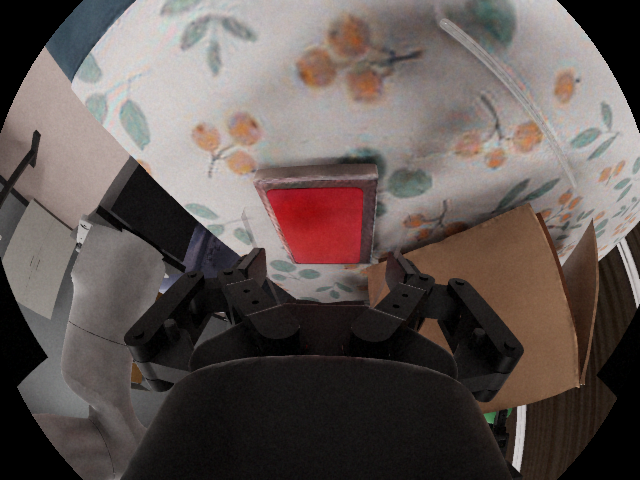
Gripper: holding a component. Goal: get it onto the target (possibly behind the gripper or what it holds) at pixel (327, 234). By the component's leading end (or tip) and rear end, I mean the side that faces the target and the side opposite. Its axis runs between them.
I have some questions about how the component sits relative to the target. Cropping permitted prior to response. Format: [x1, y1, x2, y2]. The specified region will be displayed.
[160, 100, 480, 420]
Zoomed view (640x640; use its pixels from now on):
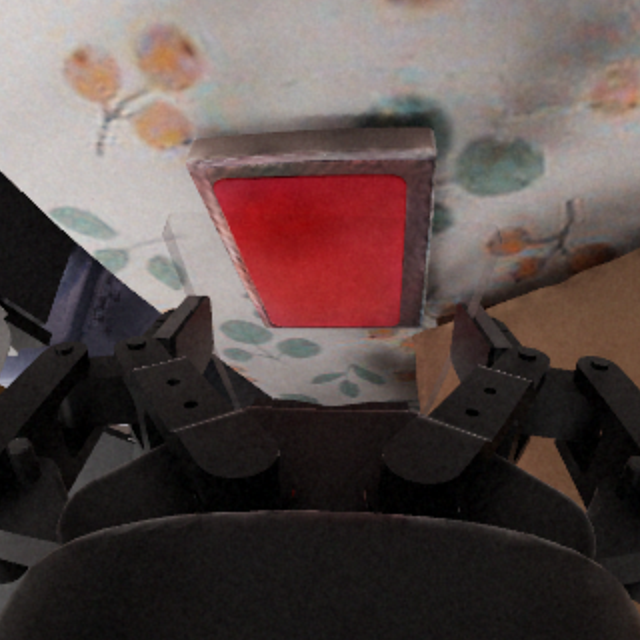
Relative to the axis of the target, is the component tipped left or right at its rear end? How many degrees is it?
1° right
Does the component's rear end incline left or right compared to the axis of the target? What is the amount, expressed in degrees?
1° right
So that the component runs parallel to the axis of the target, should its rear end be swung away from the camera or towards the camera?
Away
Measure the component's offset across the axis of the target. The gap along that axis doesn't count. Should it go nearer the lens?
No
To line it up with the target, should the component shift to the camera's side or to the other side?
the other side
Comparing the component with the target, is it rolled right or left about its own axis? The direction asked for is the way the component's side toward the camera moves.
Right
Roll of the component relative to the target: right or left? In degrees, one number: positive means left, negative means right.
-6
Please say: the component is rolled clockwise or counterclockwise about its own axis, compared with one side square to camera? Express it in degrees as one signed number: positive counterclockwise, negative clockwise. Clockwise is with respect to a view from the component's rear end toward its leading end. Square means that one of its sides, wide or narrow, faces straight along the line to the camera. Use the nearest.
-1
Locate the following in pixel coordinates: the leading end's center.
[335, 346]
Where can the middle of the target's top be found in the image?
[334, 268]
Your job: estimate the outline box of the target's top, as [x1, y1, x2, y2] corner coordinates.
[198, 160, 444, 329]
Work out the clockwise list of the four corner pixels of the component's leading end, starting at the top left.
[165, 212], [514, 223], [421, 412], [241, 407]
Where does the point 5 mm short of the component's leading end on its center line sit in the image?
[334, 359]
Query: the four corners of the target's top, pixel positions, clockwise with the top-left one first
[198, 170], [444, 160], [417, 329], [270, 329]
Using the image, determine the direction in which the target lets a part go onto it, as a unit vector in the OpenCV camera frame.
[0.05, -0.85, 0.52]
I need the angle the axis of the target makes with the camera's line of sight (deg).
57
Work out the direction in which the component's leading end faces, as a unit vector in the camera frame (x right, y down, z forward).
[0.04, -0.80, 0.60]
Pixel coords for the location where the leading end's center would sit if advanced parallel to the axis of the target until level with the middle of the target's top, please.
[338, 248]
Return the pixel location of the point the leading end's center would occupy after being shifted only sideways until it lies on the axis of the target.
[329, 361]
